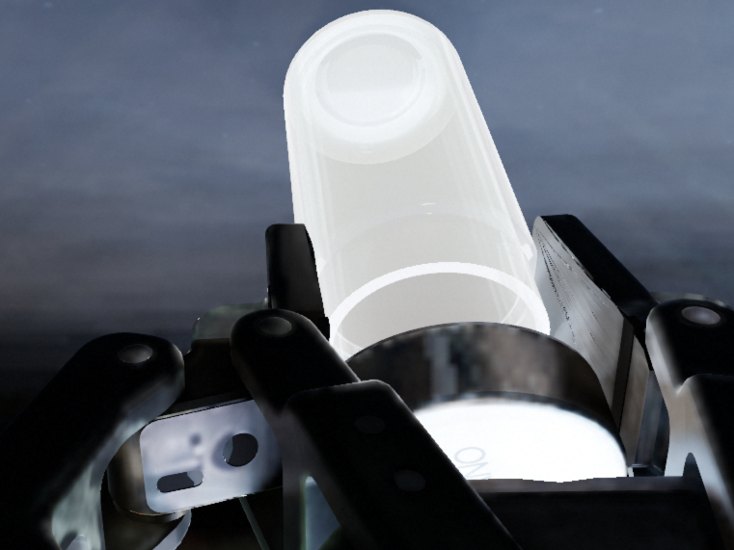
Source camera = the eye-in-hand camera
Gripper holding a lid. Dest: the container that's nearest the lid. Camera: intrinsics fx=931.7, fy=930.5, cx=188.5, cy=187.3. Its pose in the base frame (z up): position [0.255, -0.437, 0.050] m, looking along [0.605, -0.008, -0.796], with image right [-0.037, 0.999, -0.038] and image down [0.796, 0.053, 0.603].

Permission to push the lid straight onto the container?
Not yet. Tilt the lid's back end 4° toward the viewer, pivoting on its leading end. Shift the lid 3 mm away from the viewer. Then guide it straight on.
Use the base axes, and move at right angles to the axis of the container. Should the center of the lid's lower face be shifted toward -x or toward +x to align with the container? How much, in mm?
2 mm +x
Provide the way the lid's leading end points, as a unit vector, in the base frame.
[-0.06, -0.02, -1.00]
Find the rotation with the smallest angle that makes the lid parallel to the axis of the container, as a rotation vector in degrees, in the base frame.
[1, -4, 0]
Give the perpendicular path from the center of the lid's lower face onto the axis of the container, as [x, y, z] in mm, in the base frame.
[2.5, 0.6, 0.0]
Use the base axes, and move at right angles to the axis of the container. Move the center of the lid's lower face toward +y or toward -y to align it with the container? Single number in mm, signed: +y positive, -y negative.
1
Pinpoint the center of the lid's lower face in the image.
(450, 414)
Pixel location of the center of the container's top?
(433, 346)
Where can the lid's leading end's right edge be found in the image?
(600, 390)
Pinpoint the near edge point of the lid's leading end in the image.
(429, 323)
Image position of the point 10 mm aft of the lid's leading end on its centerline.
(463, 471)
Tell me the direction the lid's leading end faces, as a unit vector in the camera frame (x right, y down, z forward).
[0.02, -0.65, 0.76]
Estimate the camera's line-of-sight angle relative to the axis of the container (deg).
48
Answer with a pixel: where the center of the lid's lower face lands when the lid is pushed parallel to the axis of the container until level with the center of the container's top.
(432, 336)
